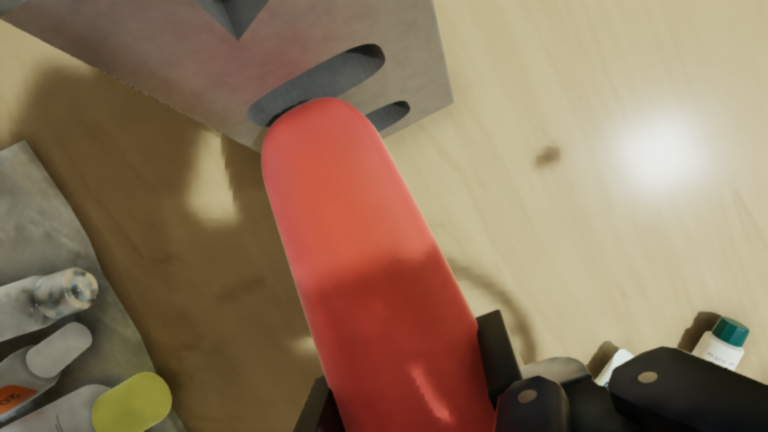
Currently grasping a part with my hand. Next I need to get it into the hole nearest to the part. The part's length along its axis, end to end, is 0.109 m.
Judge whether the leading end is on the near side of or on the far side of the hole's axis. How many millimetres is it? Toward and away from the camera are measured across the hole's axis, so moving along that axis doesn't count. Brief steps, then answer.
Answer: Leading end at [301, 110], hole at [316, 88]
Gap along the axis ≈ 1.0 mm
Pushed straight in, it lands at [300, 106]
Its miss has a component of 10.9 px to the far side
Scale that way ≈ 1.66 px/mm
Offset = 10.9 / 1.66 = 6.6 mm
=> Far side, 6.6 mm
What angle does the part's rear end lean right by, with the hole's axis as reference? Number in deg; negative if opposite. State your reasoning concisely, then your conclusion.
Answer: Leading end at [301, 110]
50 mm back along its center line: [369, 273]
If it were straight, that would be at [373, 271]
The difference has a component of 3.5 px left
At about 3.8 px/mm, that's 3.5 / 3.8 = 0.9 mm
Its rear end leans asin(0.9 / 50) = 1° that way, so its leading end points right
=> -1
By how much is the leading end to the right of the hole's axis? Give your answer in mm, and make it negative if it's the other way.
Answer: -6.2
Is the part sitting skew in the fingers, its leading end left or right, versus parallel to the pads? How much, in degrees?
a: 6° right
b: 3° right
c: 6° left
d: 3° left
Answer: d
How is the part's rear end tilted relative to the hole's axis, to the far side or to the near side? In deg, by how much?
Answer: 0°
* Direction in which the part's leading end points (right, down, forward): [-0.39, -0.90, 0.19]
